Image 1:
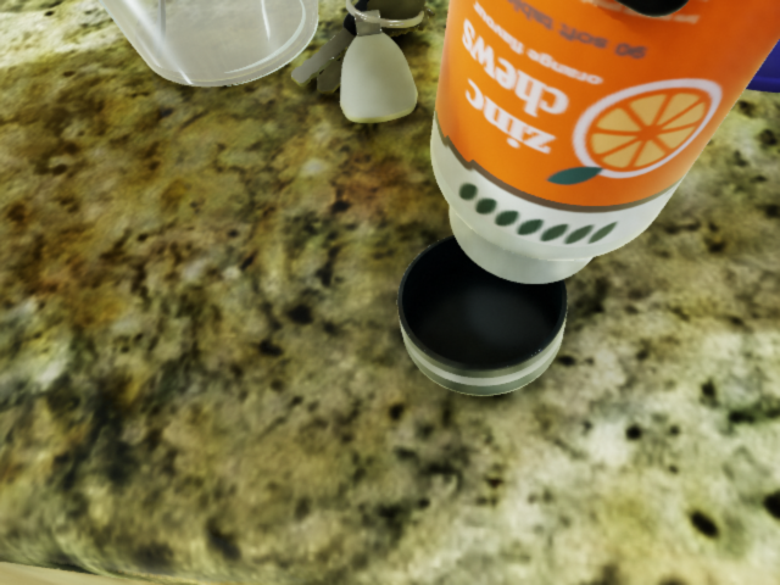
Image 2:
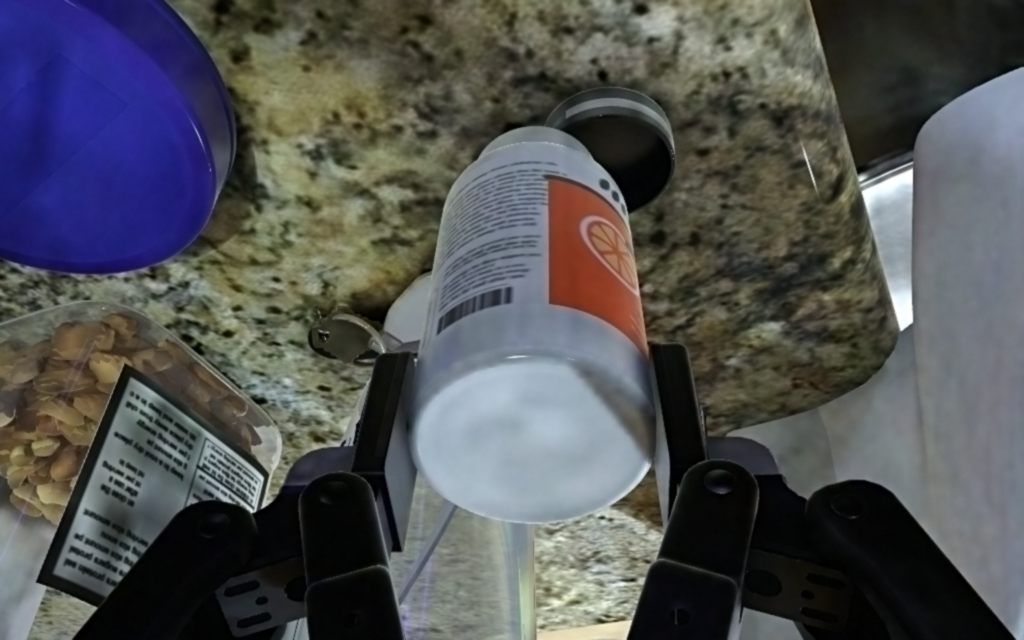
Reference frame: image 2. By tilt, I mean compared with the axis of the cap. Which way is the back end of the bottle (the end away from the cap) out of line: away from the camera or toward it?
Toward it
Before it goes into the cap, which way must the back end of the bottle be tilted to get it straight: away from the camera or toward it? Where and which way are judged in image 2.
The back end must be tilted 12° away from the camera.
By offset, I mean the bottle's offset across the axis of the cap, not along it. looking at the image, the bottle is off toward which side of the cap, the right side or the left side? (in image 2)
the left side
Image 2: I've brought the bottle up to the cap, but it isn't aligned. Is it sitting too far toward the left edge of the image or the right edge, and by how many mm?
The left edge, 21.0 mm
